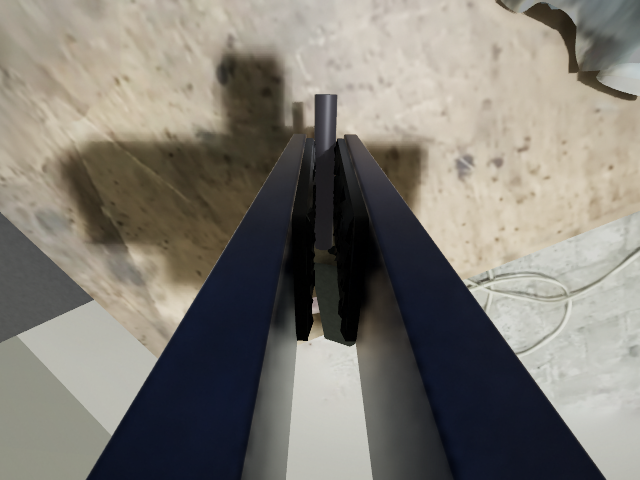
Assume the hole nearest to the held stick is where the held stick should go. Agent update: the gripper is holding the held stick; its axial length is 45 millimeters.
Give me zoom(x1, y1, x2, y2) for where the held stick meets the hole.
zoom(270, 160, 390, 280)
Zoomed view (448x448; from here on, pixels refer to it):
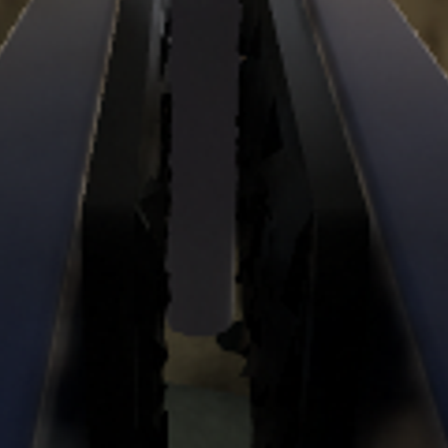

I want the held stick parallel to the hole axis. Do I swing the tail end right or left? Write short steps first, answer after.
Leading end at [199, 320]
20 mm back along its center line: [203, 103]
If it were straight, that would be at [164, 104]
The difference has a component of 38.3 px right
At about 12.46 px/mm, that's 38.3 / 12.46 = 3.1 mm
Its tail end leans asin(3.1 / 20) = 9° that way, so its leading end points left
Answer: left

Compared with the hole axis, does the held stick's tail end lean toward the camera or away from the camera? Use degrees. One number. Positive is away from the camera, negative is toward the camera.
-1

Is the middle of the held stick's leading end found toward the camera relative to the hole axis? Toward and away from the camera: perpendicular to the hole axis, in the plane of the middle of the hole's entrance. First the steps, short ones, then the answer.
Leading end at [199, 320], hole at [250, 335]
Gap along the axis ≈ 3.1 mm
Pushed straight in, it lands at [204, 350]
Its miss has a component of 7.7 px toward the camera
Scale that way ≈ 5.53 px/mm
Offset = 7.7 / 5.53 = 1.4 mm
Answer: yes

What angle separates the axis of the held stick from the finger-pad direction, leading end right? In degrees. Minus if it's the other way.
0

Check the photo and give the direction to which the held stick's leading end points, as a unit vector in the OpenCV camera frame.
[-0.01, 0.88, 0.47]

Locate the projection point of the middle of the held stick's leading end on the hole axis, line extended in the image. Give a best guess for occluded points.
[246, 305]

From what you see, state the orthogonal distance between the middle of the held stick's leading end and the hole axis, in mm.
4.6 mm

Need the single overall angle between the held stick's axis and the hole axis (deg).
9 degrees
